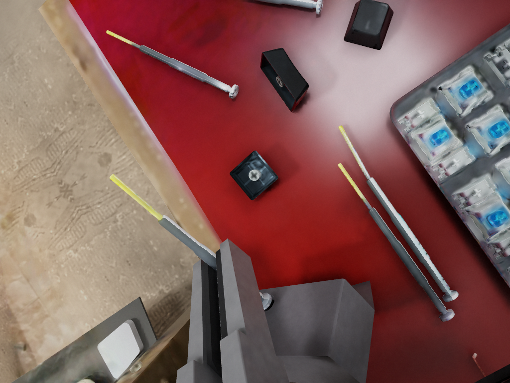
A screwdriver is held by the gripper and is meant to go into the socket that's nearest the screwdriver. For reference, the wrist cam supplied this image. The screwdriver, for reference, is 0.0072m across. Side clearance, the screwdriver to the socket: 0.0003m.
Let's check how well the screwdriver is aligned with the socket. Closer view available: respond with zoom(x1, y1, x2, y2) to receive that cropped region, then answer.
zoom(230, 260, 330, 360)
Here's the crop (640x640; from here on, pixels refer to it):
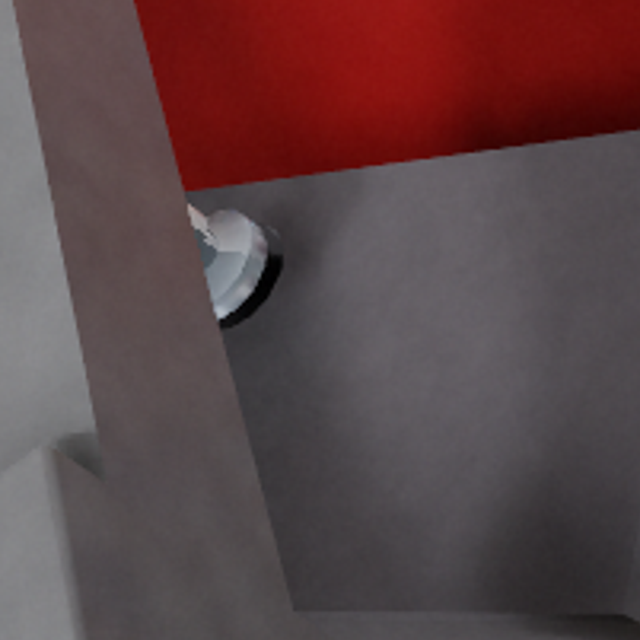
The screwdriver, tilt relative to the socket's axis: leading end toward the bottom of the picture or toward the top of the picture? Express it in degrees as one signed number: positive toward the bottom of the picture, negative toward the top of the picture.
-1.1
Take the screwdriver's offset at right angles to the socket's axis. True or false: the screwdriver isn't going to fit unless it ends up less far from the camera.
False
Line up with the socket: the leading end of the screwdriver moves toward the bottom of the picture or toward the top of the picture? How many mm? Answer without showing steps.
Up, 0.3 mm
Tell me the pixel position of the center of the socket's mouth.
(236, 276)
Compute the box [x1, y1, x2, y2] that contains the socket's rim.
[190, 224, 283, 329]
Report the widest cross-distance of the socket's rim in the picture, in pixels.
120 px
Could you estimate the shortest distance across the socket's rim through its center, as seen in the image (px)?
74 px
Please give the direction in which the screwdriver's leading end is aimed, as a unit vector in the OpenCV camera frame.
[0.64, 0.63, 0.44]
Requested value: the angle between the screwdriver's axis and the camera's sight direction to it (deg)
52.2°
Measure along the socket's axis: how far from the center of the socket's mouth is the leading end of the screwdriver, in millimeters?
2.7 mm
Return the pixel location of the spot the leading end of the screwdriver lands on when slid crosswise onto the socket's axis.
(210, 254)
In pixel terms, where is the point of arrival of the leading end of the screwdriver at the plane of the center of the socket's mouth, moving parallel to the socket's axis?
(253, 296)
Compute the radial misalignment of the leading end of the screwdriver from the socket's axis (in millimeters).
2.7 mm
